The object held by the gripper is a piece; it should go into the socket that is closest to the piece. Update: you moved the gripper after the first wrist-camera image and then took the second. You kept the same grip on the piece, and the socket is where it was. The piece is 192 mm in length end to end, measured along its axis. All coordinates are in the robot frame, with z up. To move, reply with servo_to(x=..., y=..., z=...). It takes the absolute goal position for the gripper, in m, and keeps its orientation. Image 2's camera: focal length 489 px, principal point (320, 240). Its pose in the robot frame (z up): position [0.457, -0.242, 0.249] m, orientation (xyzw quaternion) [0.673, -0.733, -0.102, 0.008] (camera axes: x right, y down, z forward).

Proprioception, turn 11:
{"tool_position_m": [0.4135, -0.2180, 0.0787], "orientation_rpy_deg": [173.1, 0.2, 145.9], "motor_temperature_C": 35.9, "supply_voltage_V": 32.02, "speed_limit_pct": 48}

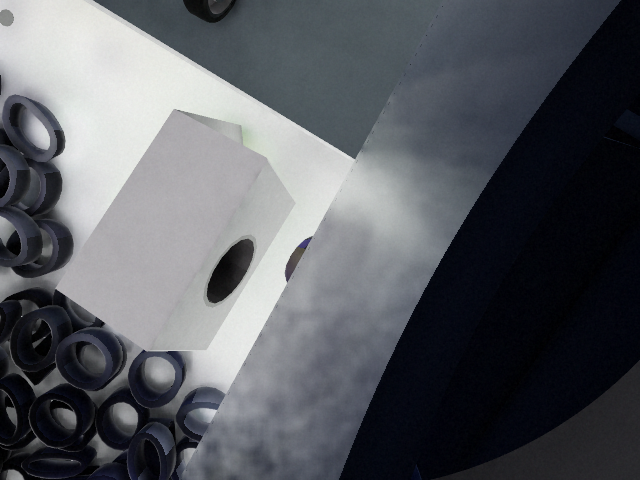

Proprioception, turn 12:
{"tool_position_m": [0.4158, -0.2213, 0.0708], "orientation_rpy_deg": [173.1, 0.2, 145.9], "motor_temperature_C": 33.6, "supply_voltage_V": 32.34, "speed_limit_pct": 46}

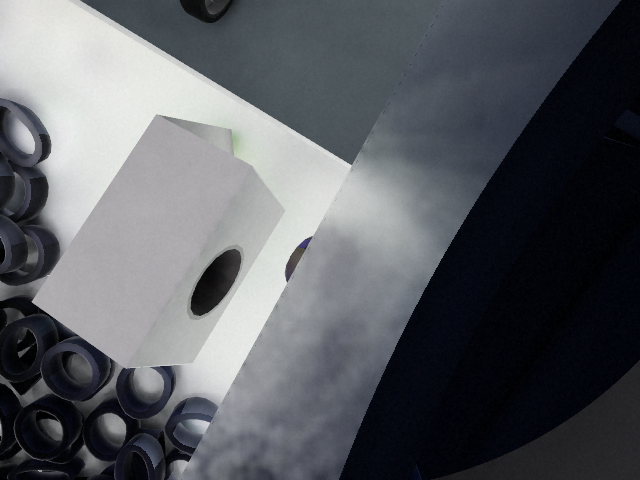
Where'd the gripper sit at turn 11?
[0.4135, -0.2180, 0.0787]

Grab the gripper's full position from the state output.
[0.4158, -0.2213, 0.0708]

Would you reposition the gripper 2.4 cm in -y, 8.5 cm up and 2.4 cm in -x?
servo_to(x=0.3918, y=-0.2453, z=0.1558)
